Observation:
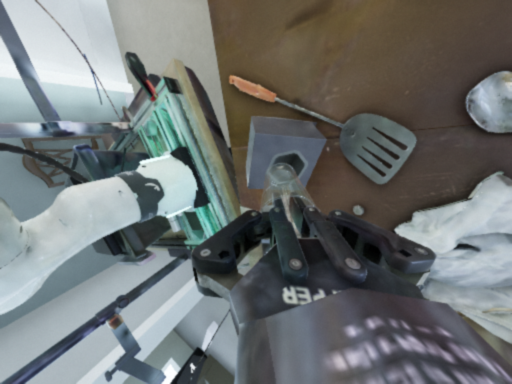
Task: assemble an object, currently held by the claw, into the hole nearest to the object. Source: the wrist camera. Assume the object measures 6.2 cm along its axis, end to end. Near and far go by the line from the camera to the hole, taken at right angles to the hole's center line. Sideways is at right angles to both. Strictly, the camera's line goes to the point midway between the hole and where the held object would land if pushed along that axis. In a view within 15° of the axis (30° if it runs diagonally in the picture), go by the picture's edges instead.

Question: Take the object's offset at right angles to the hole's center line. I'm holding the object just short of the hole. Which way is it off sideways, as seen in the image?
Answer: Left.

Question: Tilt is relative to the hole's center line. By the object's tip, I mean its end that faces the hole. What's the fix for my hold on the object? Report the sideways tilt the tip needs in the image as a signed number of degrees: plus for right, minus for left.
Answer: -5°

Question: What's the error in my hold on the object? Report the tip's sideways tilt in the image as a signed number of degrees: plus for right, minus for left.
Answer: 5°

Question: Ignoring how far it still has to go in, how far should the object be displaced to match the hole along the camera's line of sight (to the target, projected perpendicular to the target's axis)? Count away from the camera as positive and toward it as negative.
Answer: +8.4 mm

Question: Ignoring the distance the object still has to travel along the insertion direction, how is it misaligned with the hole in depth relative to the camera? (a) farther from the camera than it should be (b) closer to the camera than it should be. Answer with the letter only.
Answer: b

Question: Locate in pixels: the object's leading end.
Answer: [279, 174]

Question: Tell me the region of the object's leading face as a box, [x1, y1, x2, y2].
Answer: [265, 162, 294, 185]

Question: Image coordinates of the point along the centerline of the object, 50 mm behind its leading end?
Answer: [285, 205]

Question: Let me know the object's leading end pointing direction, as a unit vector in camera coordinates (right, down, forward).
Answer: [-0.01, -0.70, 0.71]

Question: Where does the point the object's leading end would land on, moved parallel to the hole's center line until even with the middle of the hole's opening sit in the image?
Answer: [277, 166]

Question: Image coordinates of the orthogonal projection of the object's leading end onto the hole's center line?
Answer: [290, 176]
